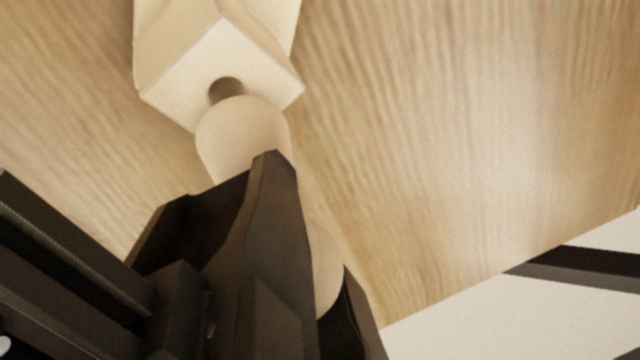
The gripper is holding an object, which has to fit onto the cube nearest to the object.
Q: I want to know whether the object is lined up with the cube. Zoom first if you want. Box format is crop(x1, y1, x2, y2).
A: crop(50, 0, 390, 340)
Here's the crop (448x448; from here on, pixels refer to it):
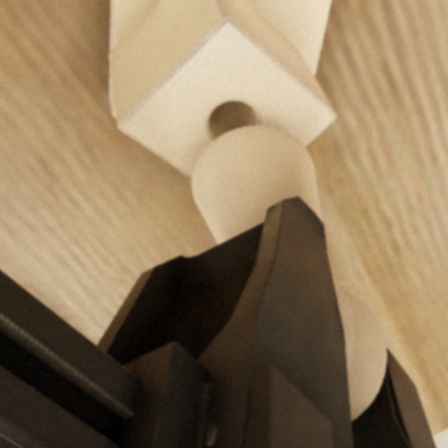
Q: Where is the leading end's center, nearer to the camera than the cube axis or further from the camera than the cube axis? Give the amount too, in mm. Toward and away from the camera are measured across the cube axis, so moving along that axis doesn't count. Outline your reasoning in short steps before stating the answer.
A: Leading end at (254, 180), cube at (233, 123)
Gap along the axis ≈ 3.5 mm
Pushed straight on, it lands at (250, 170)
Its miss has a component of 49.8 px further from the camera
Scale that way ≈ 4.26 px/mm
Offset = 49.8 / 4.26 = 11.7 mm
Answer: 11.7 mm further
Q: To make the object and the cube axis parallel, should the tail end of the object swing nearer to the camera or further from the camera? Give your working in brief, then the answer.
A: Leading end at (254, 180)
10 mm back along its center line: (262, 206)
If it were straight, that would be at (264, 211)
The difference has a component of 4.9 px nearer to the camera
At about 4.09 px/mm, that's 4.9 / 4.09 = 1.2 mm
Its tail end leans asin(1.2 / 10) = 7° that way, so its leading end points further from the camera
Answer: further
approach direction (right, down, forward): [-0.31, -0.64, 0.70]
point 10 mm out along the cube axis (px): (243, 152)
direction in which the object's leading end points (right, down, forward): [-0.28, -0.55, 0.78]
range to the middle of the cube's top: 12.8 cm
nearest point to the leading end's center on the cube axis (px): (236, 133)
